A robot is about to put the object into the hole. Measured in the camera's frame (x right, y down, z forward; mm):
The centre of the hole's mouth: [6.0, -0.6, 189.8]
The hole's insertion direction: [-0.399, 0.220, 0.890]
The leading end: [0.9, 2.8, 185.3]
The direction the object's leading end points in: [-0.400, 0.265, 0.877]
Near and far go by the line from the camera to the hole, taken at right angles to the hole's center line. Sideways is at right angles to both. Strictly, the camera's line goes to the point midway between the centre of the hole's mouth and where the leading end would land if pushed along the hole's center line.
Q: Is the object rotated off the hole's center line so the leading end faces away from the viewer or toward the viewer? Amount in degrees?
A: 1° toward
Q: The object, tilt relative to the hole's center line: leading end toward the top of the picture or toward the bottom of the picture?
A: down
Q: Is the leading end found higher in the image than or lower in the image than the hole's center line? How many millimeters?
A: 1 mm lower
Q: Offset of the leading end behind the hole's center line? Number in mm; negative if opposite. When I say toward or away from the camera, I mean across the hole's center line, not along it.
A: -7
